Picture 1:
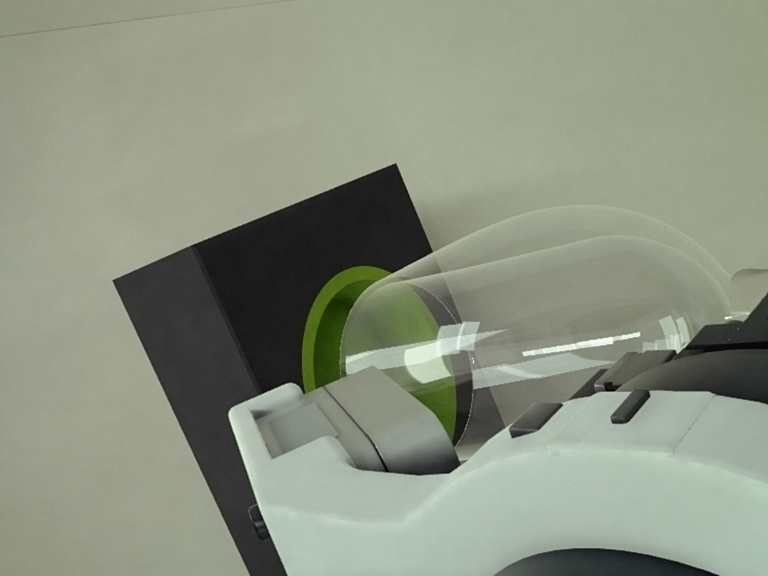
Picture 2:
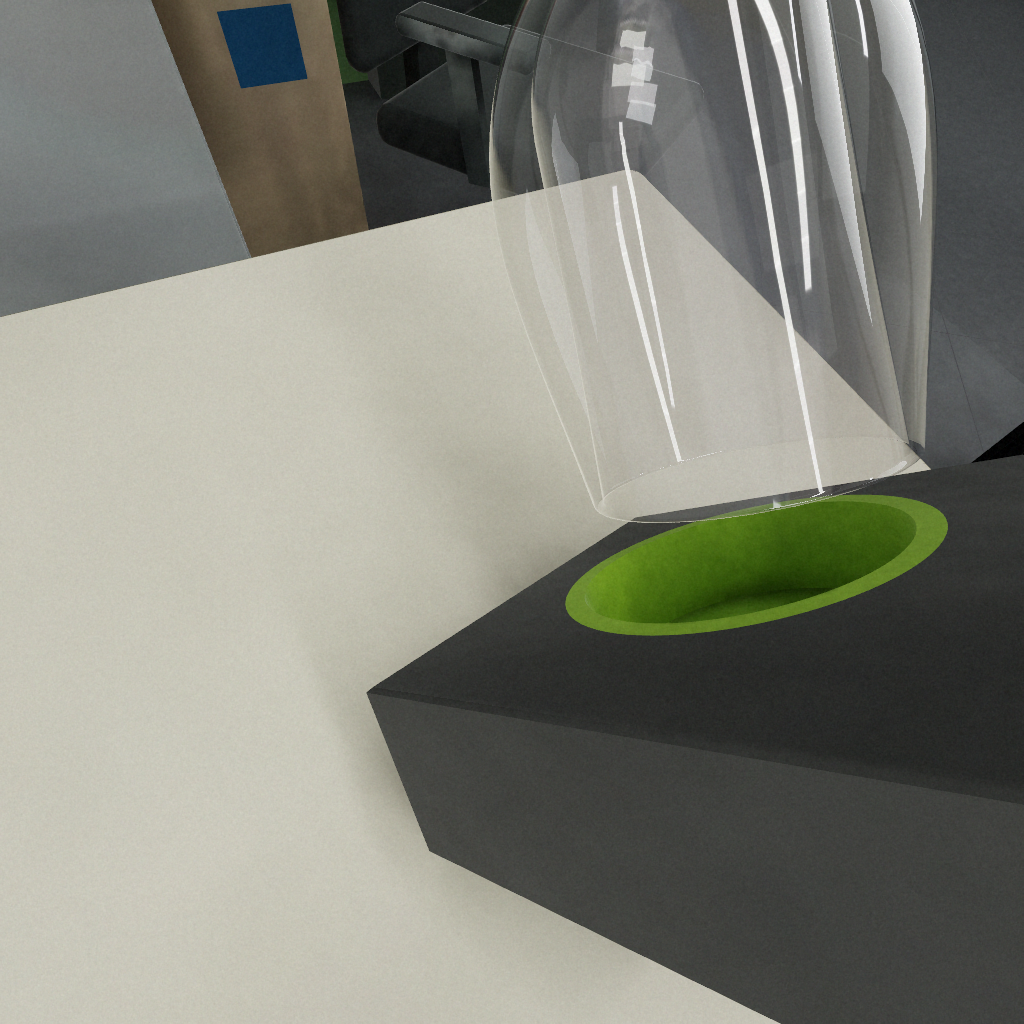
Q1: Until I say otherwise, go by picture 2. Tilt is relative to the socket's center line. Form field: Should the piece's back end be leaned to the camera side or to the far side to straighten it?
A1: The back end should be leaned 2° to the far side.
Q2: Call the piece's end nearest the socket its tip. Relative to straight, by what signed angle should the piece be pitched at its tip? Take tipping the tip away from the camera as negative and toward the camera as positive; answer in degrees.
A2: +2°
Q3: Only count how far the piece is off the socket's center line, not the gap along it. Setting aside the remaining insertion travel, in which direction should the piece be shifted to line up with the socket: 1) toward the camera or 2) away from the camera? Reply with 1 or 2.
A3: 2
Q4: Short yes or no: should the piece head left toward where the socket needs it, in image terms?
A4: Yes
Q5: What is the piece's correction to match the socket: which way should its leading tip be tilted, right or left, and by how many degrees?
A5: Right, 5 degrees
